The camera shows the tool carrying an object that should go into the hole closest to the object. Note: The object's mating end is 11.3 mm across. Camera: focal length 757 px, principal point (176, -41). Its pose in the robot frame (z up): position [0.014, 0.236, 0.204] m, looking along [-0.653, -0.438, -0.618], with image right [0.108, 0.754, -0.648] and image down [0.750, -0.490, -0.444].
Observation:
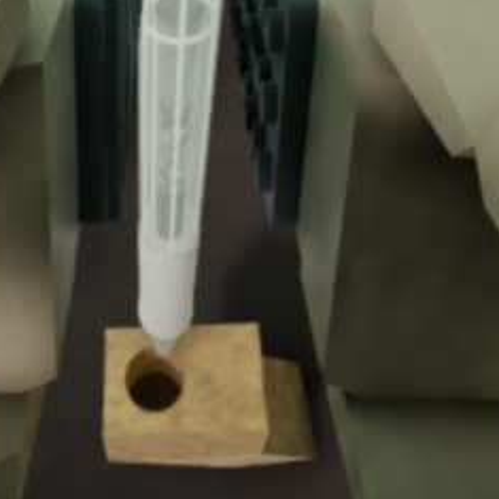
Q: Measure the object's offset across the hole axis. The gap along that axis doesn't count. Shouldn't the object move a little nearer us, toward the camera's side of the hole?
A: Yes
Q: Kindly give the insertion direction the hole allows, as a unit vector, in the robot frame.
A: [0.07, -0.67, -0.74]
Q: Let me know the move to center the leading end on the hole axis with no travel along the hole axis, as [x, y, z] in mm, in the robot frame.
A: [6.3, -1.8, 2.2]
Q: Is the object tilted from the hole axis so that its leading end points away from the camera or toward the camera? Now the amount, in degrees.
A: toward, 3°
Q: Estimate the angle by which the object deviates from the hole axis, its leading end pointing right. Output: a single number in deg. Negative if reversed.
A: -1
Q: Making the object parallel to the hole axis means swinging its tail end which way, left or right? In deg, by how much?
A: left, 1°
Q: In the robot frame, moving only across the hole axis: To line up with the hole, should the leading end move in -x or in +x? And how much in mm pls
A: +x, 6 mm
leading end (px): (163, 346)
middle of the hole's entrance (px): (154, 378)
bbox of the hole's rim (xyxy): [124, 346, 184, 411]
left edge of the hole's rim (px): (124, 378)
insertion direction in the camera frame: [-0.01, 0.71, 0.70]
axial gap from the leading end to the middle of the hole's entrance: 1 mm
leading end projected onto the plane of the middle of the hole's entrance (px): (163, 347)
